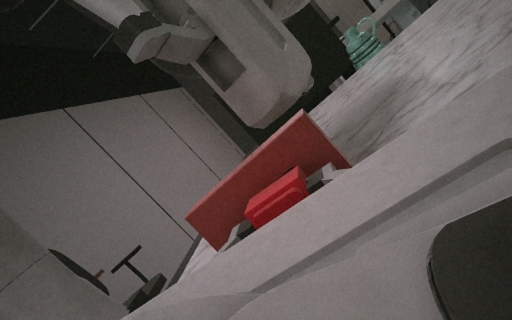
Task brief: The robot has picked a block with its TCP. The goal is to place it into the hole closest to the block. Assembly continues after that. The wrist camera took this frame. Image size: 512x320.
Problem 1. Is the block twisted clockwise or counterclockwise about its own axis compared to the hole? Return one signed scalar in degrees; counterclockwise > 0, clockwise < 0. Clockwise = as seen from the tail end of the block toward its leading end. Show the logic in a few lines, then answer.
Across its leading end, its midline runs from (267, 222) to (316, 189)
Matched to the hole, that would run from (269, 224) to (315, 187)
So it's rolled about 5° clockwise
=> -5
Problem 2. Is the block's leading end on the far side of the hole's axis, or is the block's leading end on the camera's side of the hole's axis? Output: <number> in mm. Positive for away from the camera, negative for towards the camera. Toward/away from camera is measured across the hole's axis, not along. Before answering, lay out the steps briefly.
Leading end at (291, 206), hole at (289, 208)
Gap along the axis ≈ 0.7 mm
Pushed straight in, it lands at (291, 205)
Its miss has a component of 2.8 px towards the camera
Scale that way ≈ 1.78 px/mm
Offset = 2.8 / 1.78 = 1.6 mm
=> -1.6
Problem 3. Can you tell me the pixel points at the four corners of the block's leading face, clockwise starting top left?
(249, 199), (298, 165), (335, 213), (285, 244)
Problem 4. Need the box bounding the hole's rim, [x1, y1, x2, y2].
[246, 166, 334, 247]
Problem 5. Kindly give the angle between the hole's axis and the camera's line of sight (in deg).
23
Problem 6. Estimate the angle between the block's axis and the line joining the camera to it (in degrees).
23
